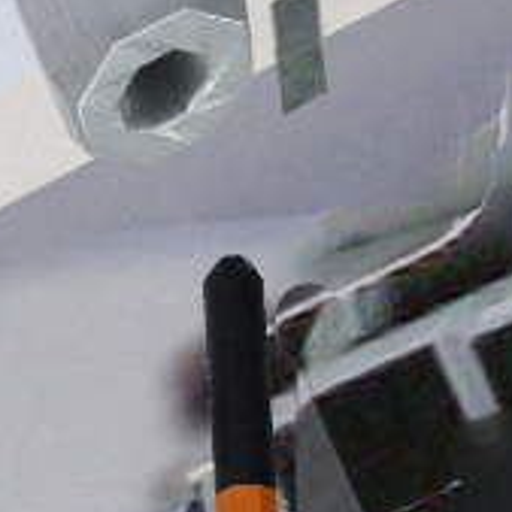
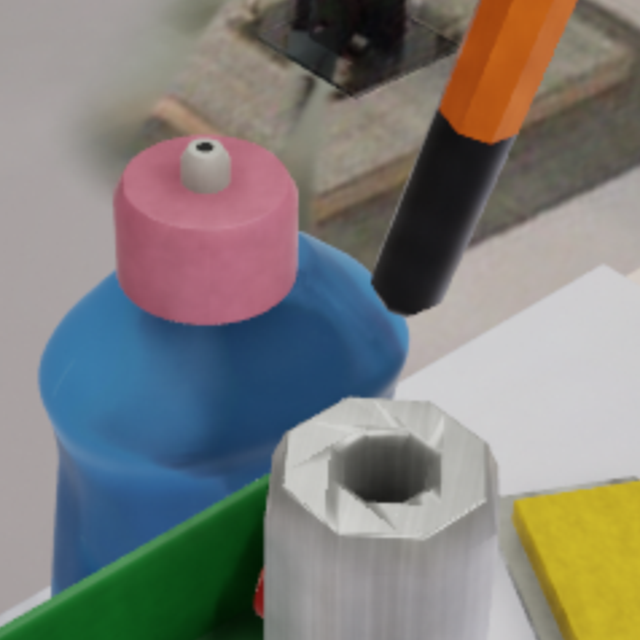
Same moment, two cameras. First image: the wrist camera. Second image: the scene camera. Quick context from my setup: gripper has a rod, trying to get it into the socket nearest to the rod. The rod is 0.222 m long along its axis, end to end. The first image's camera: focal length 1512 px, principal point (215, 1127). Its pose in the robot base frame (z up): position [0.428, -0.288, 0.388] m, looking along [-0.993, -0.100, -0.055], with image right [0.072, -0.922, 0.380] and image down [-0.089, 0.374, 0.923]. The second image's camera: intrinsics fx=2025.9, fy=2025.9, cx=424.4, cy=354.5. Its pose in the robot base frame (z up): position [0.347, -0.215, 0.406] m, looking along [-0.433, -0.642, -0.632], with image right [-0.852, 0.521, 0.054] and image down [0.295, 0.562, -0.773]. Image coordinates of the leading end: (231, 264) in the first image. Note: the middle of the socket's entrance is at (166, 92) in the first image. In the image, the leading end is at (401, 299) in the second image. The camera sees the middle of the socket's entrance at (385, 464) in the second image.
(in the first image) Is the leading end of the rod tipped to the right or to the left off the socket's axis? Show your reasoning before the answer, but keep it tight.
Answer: Leading end at (231, 264)
20 mm back along its center line: (241, 433)
If it were straight, that would be at (297, 419)
The difference has a component of 56.9 px to the left
At about 8.94 px/mm, that's 56.9 / 8.94 = 6.4 mm
Its rear end leans asin(6.4 / 20) = 19° that way, so its leading end points to the right
Answer: Right
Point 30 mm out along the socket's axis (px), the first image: (265, 323)
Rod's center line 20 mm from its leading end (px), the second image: (456, 167)
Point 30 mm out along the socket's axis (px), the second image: (399, 227)
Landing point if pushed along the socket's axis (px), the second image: (391, 468)
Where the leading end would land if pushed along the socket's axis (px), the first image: (159, 95)

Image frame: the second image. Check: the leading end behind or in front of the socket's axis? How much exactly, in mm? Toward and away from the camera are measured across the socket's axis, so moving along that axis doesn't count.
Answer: 0.7 mm in front

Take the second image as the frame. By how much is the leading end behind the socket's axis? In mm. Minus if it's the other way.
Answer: -0.7

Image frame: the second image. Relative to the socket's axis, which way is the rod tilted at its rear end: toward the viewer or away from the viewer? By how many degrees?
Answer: 15° toward
